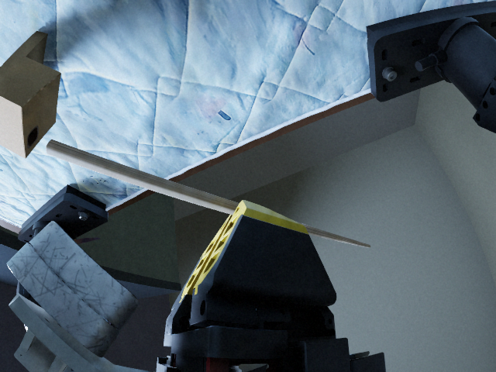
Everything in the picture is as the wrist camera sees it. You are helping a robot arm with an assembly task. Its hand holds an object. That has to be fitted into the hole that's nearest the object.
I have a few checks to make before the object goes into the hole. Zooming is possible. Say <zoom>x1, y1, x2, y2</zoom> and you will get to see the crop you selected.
<zoom>0, 70, 100, 170</zoom>
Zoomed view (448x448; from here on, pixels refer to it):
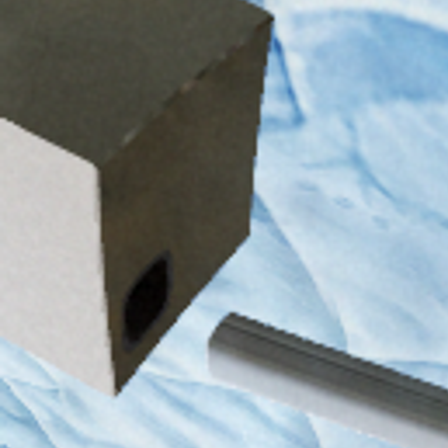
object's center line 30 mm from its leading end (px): (423, 417)
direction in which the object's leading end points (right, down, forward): [-0.88, -0.30, -0.37]
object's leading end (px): (217, 343)
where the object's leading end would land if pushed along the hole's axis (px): (132, 299)
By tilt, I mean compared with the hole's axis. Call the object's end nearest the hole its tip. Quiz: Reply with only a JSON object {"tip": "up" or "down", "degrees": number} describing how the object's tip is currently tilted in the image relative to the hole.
{"tip": "down", "degrees": 5}
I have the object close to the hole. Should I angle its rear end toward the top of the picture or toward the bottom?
Bottom
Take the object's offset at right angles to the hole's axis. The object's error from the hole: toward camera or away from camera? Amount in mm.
Toward camera, 4.4 mm.
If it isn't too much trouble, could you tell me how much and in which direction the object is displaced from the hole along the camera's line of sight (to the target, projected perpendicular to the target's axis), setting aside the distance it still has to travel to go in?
4.4 mm toward the camera
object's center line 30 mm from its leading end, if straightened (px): (417, 441)
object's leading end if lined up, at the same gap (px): (230, 343)
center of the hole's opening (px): (147, 300)
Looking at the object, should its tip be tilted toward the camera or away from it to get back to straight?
toward
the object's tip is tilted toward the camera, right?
no
